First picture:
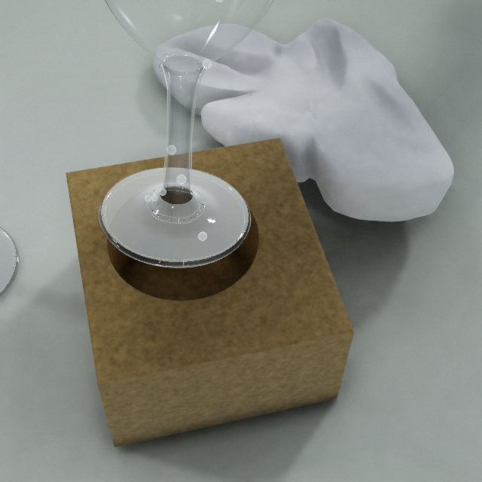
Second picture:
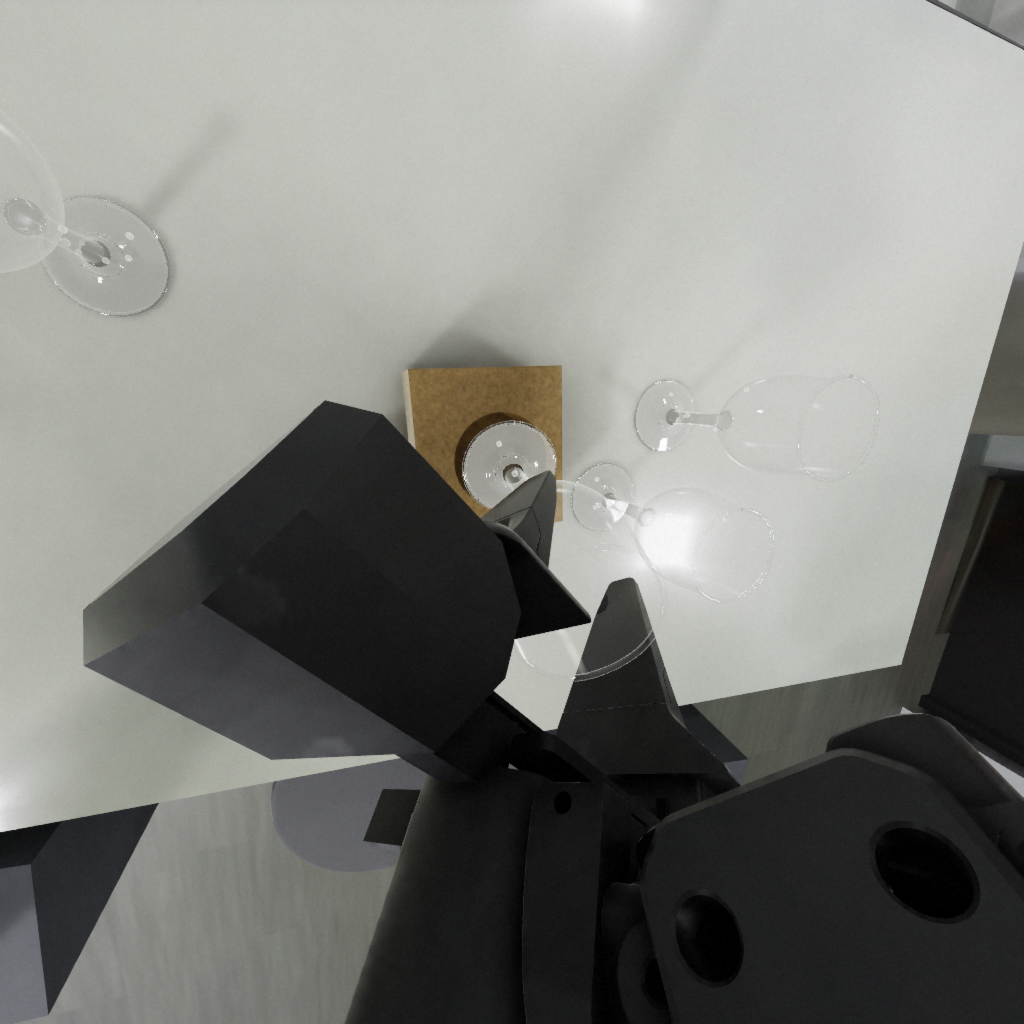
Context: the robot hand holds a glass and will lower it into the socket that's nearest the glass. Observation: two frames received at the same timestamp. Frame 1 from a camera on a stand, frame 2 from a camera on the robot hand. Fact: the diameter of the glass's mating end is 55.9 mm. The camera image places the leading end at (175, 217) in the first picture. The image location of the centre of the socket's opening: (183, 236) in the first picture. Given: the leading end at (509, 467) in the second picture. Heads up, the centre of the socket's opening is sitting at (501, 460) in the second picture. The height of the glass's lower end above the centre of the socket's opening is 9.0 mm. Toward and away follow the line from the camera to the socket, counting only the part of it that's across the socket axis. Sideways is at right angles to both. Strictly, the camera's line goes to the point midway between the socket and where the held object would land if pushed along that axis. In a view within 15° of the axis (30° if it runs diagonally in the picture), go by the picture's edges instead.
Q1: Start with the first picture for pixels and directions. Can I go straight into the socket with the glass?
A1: No. Tilt the glass's rear end 6 degrees left and 11 degrees closer to the camera, pivoting on its leading end. Shift the glass 2.5 mm right and 2.4 mm closer to the camera. Then slide it straight in.
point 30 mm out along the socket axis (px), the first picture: (179, 184)
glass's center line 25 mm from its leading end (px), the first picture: (178, 162)
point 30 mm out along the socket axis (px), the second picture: (517, 468)
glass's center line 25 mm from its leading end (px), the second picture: (517, 482)
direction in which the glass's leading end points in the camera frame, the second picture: [-0.17, -0.42, 0.89]
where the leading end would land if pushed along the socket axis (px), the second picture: (505, 465)
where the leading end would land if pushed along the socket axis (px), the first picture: (176, 232)

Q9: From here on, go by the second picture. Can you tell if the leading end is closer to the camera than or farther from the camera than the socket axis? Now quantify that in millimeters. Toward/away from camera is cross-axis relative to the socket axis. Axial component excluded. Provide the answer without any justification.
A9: 3.2 mm farther

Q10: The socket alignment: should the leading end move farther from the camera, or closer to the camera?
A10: closer
